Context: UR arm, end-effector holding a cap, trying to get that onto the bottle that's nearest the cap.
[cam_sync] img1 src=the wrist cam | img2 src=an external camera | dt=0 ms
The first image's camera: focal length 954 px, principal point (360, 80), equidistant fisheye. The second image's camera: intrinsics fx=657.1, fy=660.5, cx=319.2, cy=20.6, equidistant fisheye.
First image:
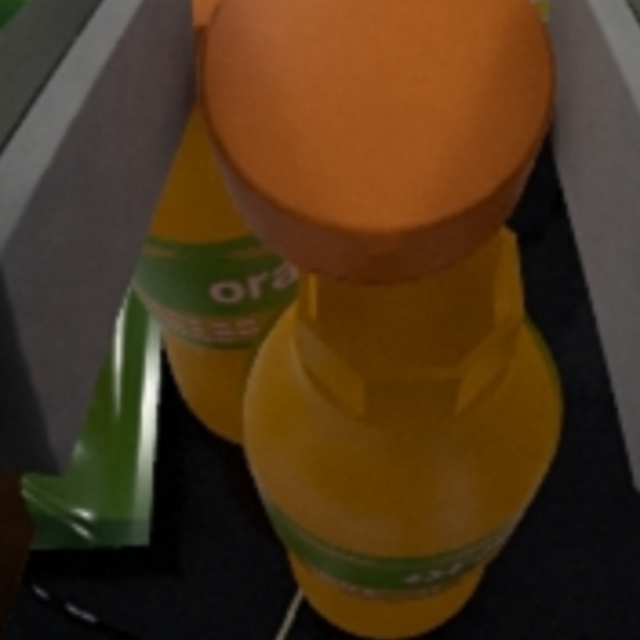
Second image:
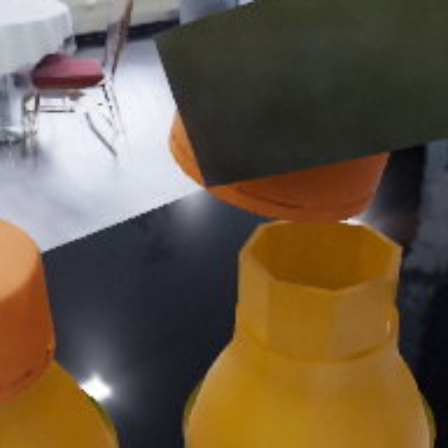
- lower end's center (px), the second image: (271, 164)
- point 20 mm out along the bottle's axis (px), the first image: (417, 176)
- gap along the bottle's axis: 16 mm
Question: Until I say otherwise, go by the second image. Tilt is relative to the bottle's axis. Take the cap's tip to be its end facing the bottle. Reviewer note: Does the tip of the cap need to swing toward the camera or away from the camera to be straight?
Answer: The tip needs to swing 3° toward the camera.
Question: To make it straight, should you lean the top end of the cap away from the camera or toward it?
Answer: away
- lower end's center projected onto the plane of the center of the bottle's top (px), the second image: (268, 253)
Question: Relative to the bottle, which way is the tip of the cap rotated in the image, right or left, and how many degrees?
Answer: Left, 14 degrees
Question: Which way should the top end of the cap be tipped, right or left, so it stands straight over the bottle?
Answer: It should be tipped left.
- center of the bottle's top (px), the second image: (322, 250)
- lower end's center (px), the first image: (375, 136)
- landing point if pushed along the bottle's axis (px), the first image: (374, 216)
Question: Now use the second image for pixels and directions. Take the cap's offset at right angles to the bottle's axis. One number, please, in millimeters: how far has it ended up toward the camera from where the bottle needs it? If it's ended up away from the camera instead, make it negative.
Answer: +2 mm
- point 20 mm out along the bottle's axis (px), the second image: (330, 137)
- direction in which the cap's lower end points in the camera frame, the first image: [0.00, 0.44, 0.90]
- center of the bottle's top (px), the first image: (409, 276)
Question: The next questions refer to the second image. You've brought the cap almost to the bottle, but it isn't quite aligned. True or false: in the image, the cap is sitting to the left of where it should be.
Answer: True
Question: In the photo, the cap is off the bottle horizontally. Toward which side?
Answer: The left side
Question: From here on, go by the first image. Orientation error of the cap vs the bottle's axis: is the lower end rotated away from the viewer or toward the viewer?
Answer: away
